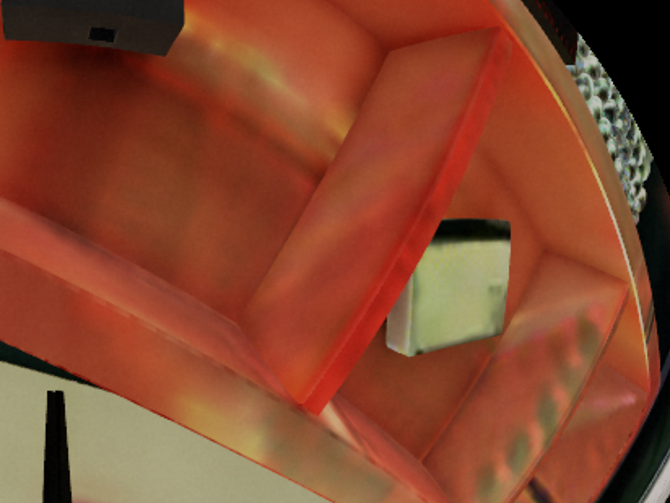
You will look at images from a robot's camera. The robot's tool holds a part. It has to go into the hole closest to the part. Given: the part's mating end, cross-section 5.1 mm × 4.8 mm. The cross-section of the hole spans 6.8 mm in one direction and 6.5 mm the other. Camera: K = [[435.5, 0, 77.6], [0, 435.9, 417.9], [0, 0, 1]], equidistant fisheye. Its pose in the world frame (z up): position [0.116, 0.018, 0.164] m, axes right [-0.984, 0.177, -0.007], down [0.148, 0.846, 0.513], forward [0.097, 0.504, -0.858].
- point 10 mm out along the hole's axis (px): (100, 63)
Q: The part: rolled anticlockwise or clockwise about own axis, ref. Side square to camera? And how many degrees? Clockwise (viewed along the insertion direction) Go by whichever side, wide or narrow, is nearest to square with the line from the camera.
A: Can't tell exactly from this view: somewhere between 35° clockwise and 2° anticlockwise. A closer look or another angle would help.
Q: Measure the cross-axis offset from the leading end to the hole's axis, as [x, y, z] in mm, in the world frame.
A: [-5.4, 1.5, -0.5]
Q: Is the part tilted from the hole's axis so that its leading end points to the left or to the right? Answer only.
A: left
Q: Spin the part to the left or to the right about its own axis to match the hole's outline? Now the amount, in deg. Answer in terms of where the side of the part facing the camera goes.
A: Unclear from this view: probably between 45° left and 8° left. A closer look or another angle would help.
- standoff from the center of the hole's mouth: 95.3 mm
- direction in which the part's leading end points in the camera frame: [-0.01, -0.99, -0.13]
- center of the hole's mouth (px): (102, 34)
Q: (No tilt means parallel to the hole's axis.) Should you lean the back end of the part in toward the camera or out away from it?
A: away
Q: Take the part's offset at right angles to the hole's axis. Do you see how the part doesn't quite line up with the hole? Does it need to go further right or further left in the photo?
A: It needs to go further right.
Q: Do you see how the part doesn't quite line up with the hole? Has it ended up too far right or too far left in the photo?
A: It's ended up too far left.
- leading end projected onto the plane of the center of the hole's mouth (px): (81, 32)
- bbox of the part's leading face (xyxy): [46, 390, 64, 391]
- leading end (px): (55, 390)
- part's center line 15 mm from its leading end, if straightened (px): (52, 449)
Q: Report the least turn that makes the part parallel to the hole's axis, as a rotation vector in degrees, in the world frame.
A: [-7, 3, -4]
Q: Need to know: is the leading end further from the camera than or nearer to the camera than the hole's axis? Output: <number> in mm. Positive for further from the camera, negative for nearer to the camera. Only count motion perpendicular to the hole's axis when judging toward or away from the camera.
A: -0.6
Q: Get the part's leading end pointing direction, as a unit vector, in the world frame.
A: [-0.15, -0.90, -0.40]
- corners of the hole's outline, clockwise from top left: (91, 26), (117, 30), (113, 42), (88, 39)
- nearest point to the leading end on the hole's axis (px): (78, 391)
